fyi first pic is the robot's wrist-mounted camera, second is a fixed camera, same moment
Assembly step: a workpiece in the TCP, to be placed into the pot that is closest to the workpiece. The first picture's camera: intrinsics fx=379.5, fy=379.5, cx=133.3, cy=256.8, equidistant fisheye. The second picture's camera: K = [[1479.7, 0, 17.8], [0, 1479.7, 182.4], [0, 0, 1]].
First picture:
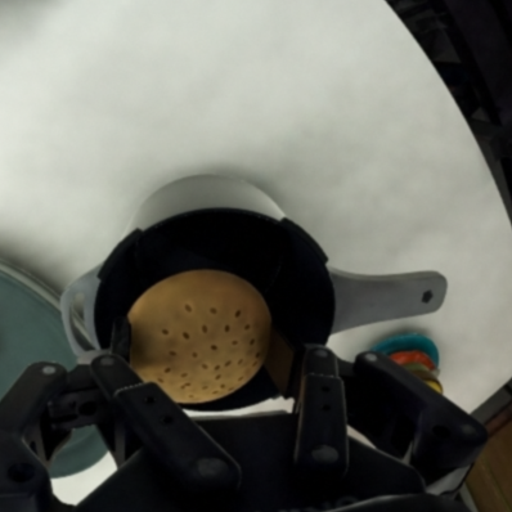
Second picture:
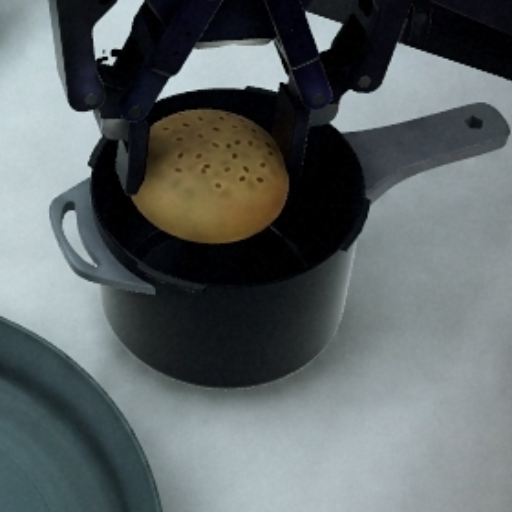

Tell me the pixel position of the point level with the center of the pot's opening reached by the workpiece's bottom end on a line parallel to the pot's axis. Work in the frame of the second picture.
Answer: [206, 189]

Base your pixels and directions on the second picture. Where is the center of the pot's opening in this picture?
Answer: [226, 183]

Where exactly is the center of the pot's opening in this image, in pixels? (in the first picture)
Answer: [216, 327]

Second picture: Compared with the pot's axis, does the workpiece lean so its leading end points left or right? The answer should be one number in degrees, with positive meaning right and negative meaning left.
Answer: -6

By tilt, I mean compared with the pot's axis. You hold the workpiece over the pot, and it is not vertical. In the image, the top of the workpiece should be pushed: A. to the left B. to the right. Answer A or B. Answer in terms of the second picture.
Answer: A

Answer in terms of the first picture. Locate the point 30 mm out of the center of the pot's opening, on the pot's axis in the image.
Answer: [220, 371]

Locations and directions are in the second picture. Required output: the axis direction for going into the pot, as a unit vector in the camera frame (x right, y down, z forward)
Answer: [0.07, 0.67, 0.73]

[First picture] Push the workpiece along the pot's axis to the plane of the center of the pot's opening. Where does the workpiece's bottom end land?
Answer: [196, 330]

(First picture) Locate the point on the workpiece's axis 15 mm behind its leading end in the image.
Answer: [200, 356]

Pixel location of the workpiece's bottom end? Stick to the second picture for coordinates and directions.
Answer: [207, 183]

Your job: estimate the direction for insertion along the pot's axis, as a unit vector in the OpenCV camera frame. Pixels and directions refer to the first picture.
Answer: [0.13, -0.41, 0.90]

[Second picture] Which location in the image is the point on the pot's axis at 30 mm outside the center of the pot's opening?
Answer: [229, 132]

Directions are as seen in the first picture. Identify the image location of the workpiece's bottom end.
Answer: [196, 335]

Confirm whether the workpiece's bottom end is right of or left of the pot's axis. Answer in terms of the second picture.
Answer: Left

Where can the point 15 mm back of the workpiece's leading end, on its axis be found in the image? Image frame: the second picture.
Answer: [211, 158]

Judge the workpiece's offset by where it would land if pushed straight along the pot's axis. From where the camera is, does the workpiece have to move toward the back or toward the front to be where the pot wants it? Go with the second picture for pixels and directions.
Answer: back

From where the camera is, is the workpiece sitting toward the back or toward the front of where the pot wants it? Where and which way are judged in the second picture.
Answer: front
